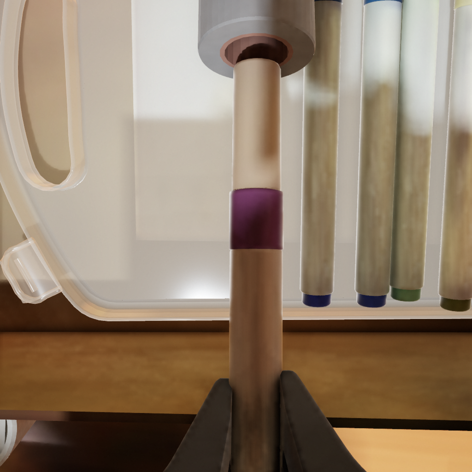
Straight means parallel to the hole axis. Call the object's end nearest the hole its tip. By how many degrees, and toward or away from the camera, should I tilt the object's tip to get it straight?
7 degrees, away from the camera.

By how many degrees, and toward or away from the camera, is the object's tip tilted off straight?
7 degrees, toward the camera.

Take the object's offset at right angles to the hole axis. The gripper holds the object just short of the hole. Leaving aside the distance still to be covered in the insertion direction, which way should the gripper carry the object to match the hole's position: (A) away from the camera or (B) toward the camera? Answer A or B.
A

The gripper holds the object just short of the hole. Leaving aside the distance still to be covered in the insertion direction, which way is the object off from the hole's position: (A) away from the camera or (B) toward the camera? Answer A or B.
B

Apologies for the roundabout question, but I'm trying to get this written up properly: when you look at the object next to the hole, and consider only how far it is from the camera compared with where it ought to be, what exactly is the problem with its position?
It's too close to the camera
